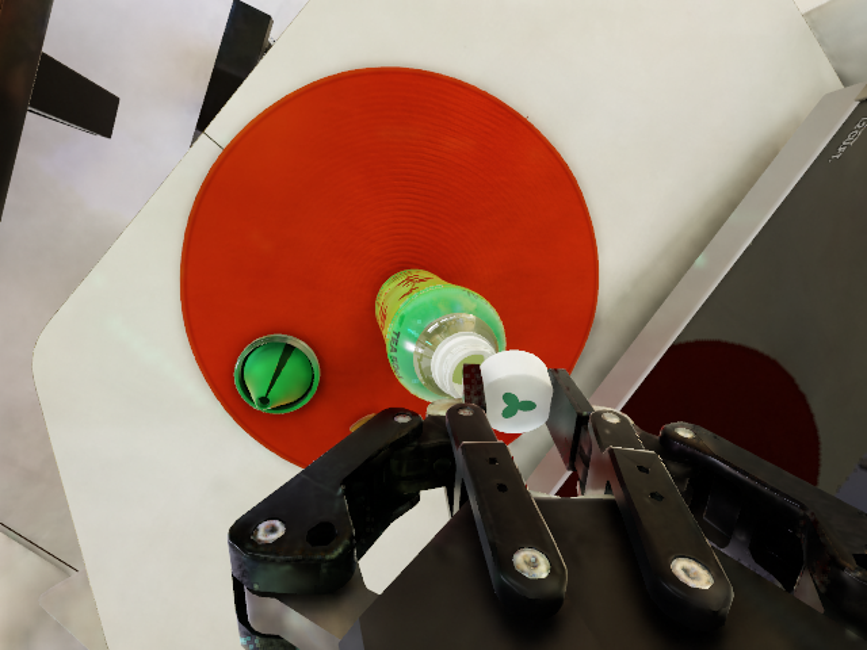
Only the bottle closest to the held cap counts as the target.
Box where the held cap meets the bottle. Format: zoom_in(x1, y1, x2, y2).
zoom_in(430, 290, 590, 450)
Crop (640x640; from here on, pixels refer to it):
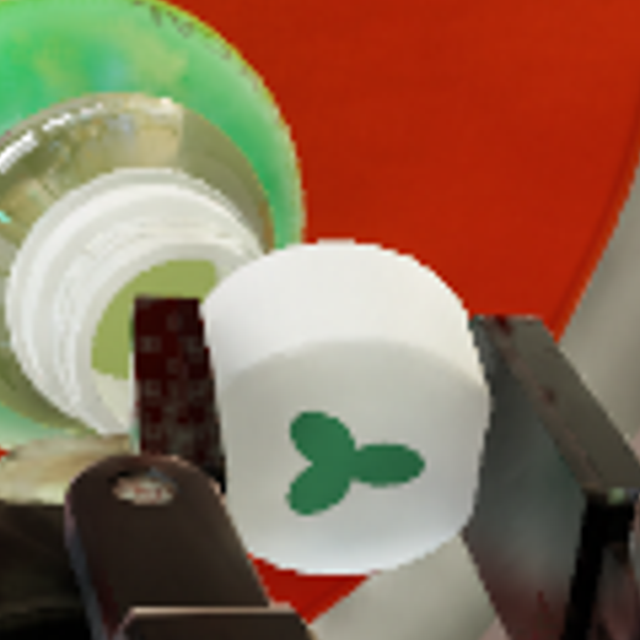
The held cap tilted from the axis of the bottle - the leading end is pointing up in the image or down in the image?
up
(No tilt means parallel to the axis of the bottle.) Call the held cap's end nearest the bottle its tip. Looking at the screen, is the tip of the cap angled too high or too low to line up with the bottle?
Too high
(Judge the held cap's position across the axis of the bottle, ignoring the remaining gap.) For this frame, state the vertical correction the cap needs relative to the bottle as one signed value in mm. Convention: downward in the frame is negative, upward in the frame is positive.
-2.8 mm
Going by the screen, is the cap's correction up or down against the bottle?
The correction is down on the screen.
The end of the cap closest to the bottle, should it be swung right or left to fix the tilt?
It should be swung left.
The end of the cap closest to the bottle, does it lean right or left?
It leans right.
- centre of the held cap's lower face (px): (324, 360)
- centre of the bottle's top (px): (183, 351)
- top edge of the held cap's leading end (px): (336, 236)
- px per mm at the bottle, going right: 8.7
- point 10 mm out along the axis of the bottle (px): (210, 382)
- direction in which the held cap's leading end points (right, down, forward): [0.04, -0.50, 0.87]
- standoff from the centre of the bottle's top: 0.0133 m
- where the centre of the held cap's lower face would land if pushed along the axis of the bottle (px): (281, 321)
